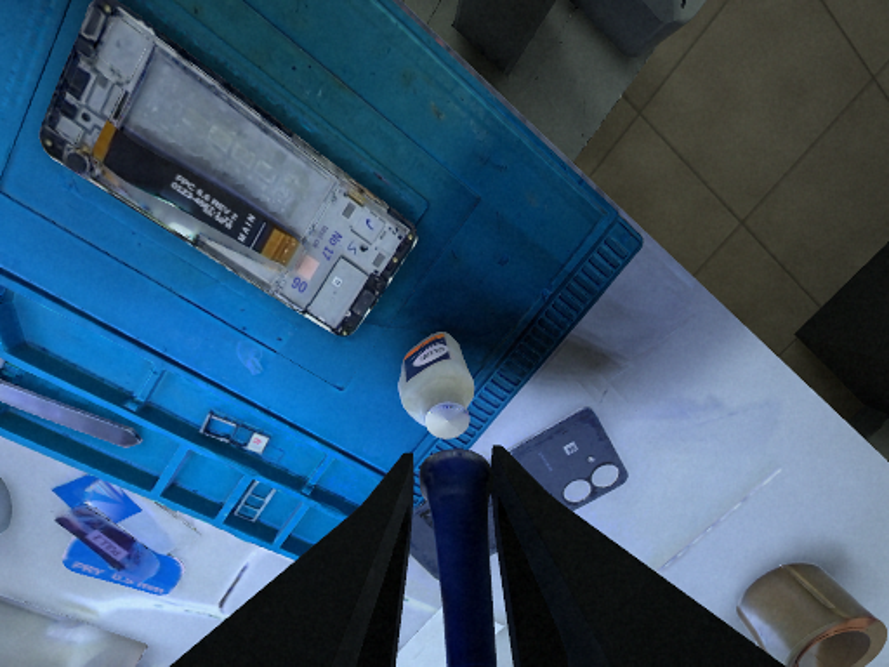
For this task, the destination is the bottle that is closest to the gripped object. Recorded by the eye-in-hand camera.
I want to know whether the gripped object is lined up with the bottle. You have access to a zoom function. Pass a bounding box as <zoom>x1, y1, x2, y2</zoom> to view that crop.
<zoom>260, 227, 700, 667</zoom>
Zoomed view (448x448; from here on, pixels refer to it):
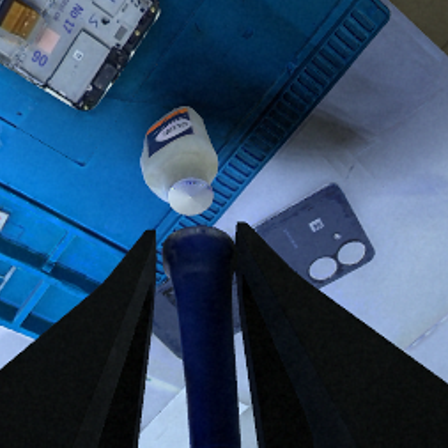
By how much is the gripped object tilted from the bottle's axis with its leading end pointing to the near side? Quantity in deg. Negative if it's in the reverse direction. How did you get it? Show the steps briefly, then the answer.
If it were straight, the gripped object would be seen about 40° from end-on
It's seen about 51° from end-on
Its tail end leans 51 - 40 = 11° to the far side, so its leading end points to the near side
Answer: 11
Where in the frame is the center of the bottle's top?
(190, 197)
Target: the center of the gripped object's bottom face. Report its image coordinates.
(198, 248)
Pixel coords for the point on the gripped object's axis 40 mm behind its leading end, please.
(213, 408)
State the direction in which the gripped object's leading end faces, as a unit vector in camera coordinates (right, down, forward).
[-0.05, -0.48, 0.88]
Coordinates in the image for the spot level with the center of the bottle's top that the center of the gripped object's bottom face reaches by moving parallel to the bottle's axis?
(190, 197)
